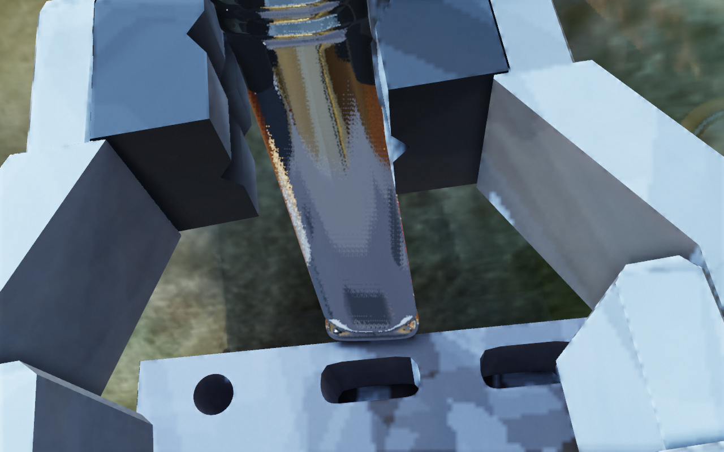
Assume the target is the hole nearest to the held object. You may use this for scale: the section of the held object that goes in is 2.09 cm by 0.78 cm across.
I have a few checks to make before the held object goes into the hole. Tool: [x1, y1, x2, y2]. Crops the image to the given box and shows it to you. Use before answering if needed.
[260, 160, 540, 440]
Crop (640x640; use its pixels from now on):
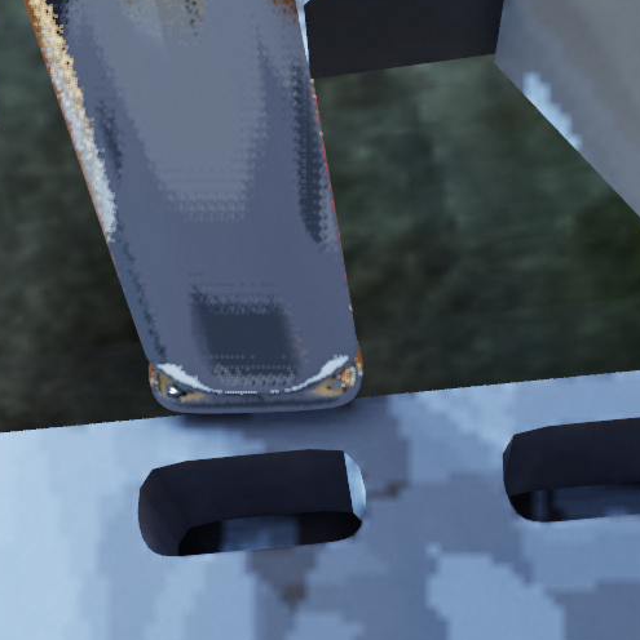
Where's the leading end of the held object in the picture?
(259, 379)
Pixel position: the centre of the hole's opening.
(250, 501)
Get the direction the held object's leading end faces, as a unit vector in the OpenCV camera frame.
[0.09, 0.43, 0.90]
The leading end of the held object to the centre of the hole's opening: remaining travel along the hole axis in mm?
Hard to tell from nearly end-on: probably 0 to 11 mm. A look from the side would settle it.
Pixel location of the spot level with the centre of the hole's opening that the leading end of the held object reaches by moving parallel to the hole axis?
(261, 384)
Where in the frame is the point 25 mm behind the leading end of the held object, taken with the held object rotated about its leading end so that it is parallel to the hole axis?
(233, 293)
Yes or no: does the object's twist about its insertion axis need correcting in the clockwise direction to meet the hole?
No
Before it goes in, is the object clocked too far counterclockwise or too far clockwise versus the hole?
clockwise
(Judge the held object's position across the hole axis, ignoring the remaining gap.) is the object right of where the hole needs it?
yes
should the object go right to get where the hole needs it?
no
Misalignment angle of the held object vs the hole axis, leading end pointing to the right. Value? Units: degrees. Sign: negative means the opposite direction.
-1
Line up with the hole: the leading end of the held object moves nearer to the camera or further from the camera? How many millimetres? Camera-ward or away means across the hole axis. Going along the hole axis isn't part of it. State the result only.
10.8 mm nearer
